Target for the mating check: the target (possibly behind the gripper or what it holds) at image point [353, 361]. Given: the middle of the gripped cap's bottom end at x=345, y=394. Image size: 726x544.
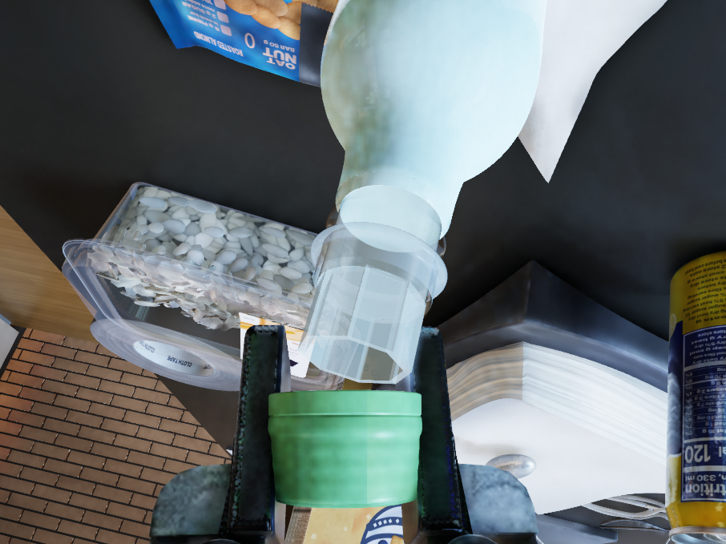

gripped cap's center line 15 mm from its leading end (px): x=345, y=484
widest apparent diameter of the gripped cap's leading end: 152 px
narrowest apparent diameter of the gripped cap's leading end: 9 px
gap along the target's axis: 0.7 cm
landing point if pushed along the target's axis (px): x=354, y=360
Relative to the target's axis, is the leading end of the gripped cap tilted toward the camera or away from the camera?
toward
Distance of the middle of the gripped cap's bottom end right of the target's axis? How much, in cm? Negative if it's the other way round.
0.0
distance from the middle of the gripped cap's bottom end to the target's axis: 0.1 cm
